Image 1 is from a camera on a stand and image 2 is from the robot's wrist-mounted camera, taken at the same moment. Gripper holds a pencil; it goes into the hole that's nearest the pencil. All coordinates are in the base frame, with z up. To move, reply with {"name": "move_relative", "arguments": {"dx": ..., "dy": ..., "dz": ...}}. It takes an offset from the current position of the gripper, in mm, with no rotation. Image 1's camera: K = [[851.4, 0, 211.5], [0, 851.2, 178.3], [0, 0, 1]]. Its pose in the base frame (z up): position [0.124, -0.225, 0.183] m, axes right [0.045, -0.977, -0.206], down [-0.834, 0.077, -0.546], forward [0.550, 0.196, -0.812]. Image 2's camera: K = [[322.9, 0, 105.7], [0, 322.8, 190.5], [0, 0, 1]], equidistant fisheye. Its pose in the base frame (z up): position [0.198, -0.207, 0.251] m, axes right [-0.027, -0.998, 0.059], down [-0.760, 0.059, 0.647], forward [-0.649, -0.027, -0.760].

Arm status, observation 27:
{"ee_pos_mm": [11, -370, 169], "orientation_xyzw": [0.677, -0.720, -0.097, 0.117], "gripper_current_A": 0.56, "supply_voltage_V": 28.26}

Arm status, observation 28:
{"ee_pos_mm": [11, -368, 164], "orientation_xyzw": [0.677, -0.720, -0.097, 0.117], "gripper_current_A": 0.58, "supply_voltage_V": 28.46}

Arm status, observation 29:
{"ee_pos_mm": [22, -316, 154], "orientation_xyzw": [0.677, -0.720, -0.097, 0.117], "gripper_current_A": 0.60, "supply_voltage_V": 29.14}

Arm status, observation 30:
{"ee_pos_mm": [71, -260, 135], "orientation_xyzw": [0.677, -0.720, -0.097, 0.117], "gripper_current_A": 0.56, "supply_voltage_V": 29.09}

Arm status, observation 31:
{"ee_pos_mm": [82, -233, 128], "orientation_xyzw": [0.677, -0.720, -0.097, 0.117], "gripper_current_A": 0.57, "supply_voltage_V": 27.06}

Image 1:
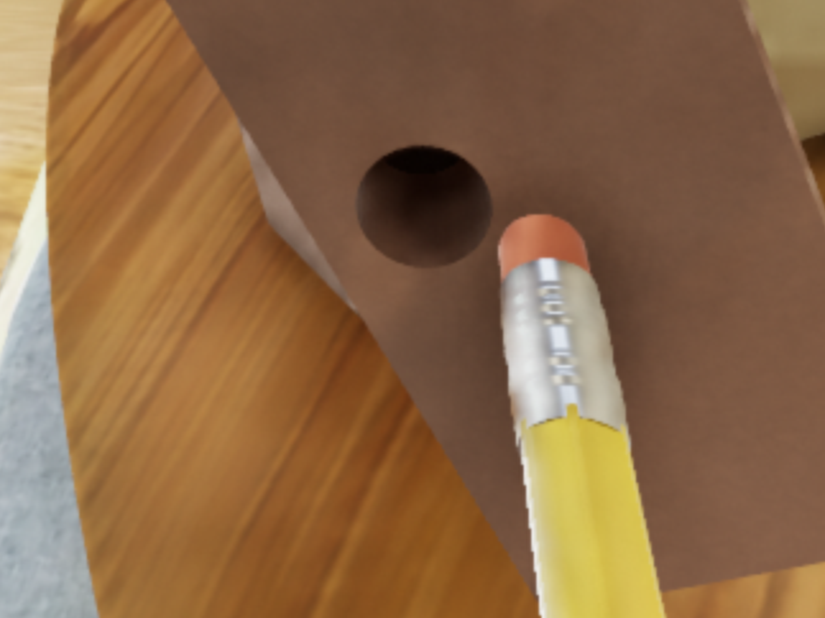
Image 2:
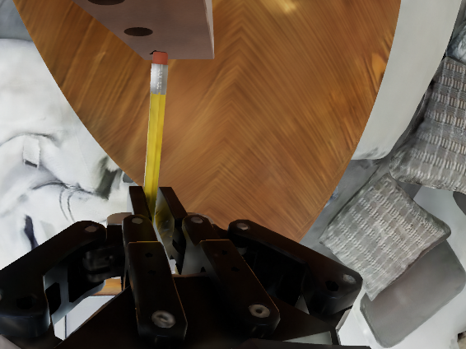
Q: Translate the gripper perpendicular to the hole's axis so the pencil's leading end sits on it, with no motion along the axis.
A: {"name": "move_relative", "arguments": {"dx": 0, "dy": 9, "dz": -2}}
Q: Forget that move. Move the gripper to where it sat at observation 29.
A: {"name": "move_relative", "arguments": {"dx": -60, "dy": -83, "dz": 26}}
